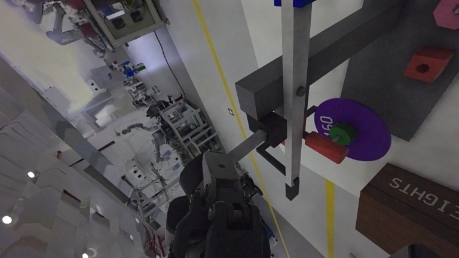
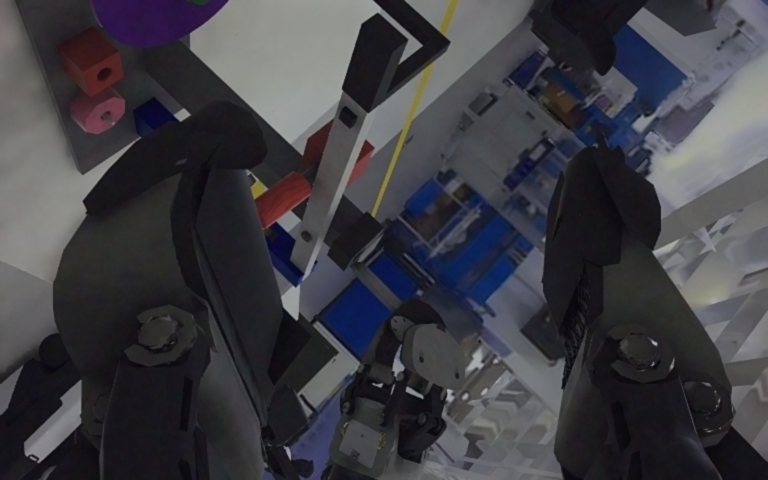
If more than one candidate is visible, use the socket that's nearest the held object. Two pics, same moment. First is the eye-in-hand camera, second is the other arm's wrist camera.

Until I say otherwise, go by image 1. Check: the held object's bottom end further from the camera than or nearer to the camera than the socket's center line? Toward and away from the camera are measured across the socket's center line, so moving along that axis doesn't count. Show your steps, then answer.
Image 1: leading end at [265, 132], socket at [263, 133]
Image 2: leading end at [354, 264], socket at [358, 254]
Let g be the gap along the axis, d the offset away from image 1's camera, and s the offset downward in image 1
s ≈ 0.1 mm
In image 1 it looks -1.6 mm out along the axis: 0.91 g + 0.41 d = -1.6
In image 2 it looks 8.2 mm across the axis (down is positive): -0.87 d + 0.49 s = 8.2
Solving: g = 2.5 mm, d = -9.4 mm
So: nearer

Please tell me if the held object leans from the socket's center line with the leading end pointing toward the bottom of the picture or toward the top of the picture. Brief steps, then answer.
Leading end at [265, 132]
50 mm back along its center line: [226, 162]
If it were straight, that would be at [225, 161]
The difference has a component of 1.7 px toward the bottom of the picture
At about 1.08 px/mm, that's 1.7 / 1.08 = 1.6 mm
Its tail end leans asin(1.6 / 50) = 2° that way, so its leading end points toward the top of the picture
So: up
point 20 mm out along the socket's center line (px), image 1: [249, 143]
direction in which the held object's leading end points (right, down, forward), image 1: [0.78, -0.56, 0.29]
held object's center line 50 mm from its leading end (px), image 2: [397, 307]
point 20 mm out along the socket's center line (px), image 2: [376, 271]
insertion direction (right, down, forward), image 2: [-0.72, -0.68, 0.09]
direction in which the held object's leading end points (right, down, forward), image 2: [-0.71, -0.70, 0.12]
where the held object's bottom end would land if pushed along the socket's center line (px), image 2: [352, 262]
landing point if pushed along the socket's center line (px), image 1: [266, 131]

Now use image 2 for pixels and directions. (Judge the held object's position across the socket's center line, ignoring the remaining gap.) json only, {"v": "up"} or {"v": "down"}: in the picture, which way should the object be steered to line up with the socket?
{"v": "up"}

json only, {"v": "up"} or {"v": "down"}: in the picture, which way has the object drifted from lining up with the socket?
{"v": "down"}

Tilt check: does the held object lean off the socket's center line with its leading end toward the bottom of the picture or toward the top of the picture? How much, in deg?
up, 1 degree
